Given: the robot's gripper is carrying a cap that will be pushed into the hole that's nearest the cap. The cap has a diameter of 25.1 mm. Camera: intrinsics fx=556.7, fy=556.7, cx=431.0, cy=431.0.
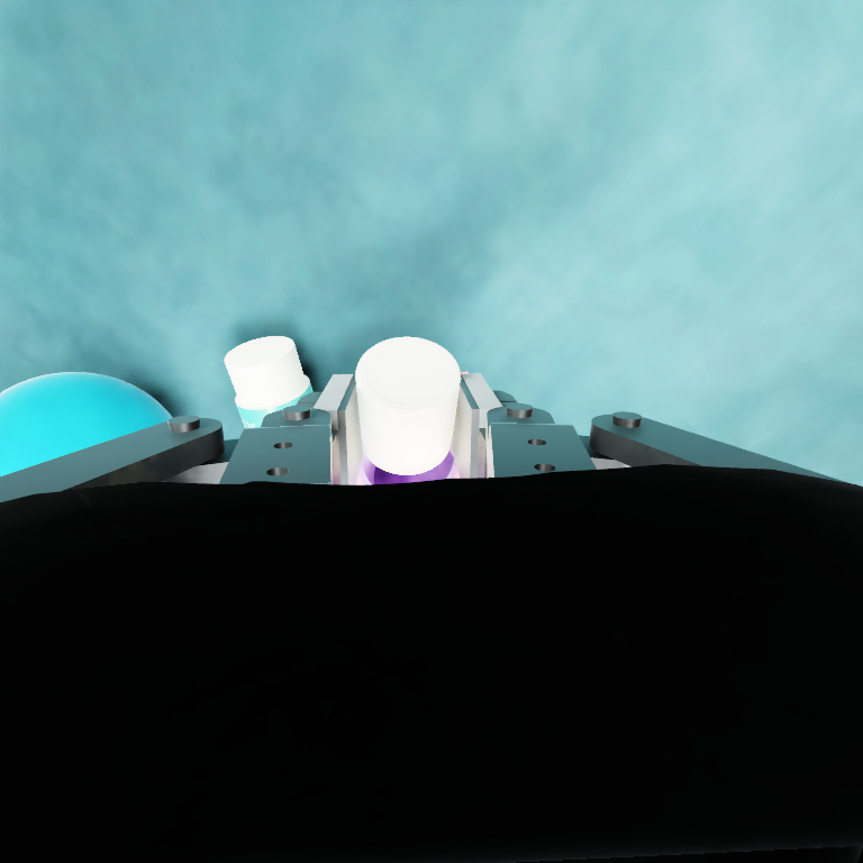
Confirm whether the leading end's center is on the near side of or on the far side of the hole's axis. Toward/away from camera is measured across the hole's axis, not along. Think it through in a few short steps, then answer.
Leading end at [406, 436], hole at [408, 455]
Gap along the axis ≈ 4.1 mm
Pushed straight in, it lands at [408, 442]
Its miss has a component of 11.7 px to the far side
Scale that way ≈ 3.24 px/mm
Offset = 11.7 / 3.24 = 3.6 mm
=> Far side
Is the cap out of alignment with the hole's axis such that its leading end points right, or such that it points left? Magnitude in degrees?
13 degrees left
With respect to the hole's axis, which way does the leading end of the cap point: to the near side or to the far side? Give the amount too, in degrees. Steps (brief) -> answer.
Leading end at [406, 436]
20 mm back along its center line: [407, 388]
If it were straight, that would be at [393, 402]
The difference has a component of 9.9 px to the far side
At about 3.55 px/mm, that's 9.9 / 3.55 = 2.8 mm
Its back end leans asin(2.8 / 20) = 8° that way, so its leading end points to the near side
=> 8 degrees to the near side
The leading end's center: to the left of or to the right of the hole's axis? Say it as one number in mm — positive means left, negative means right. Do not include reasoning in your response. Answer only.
-1.3
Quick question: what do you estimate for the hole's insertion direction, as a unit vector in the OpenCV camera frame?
[0.11, 0.42, 0.90]
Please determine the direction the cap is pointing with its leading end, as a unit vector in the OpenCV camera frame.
[-0.06, 0.60, 0.80]
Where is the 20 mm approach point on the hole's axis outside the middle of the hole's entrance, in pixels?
[396, 424]
